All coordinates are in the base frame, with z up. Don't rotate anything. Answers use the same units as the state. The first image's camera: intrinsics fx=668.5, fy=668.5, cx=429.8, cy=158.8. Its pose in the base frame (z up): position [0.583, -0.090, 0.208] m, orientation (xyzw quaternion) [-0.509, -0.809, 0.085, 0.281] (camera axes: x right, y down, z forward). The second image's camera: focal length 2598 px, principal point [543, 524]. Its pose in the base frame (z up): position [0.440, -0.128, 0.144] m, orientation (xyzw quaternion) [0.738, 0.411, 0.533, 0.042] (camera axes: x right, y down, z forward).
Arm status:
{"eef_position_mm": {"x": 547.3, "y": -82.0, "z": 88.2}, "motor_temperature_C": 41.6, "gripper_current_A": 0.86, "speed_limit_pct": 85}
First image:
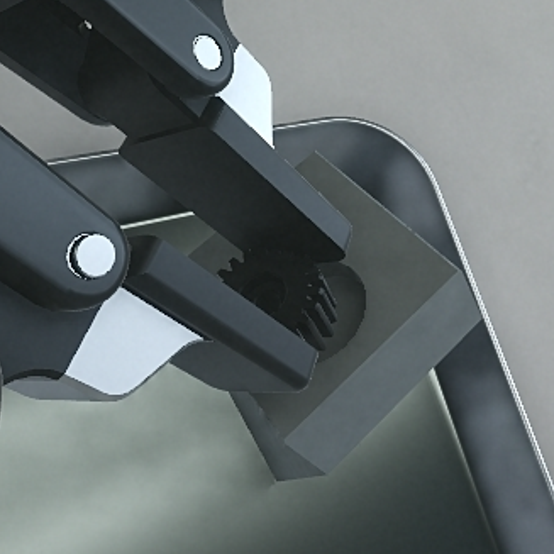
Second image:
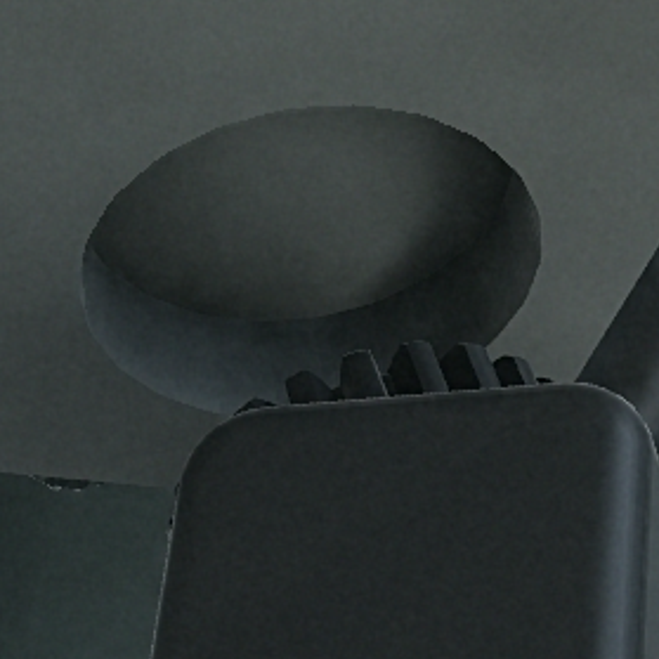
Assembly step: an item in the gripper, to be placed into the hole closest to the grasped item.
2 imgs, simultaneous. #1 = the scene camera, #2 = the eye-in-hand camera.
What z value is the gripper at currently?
88.2 mm
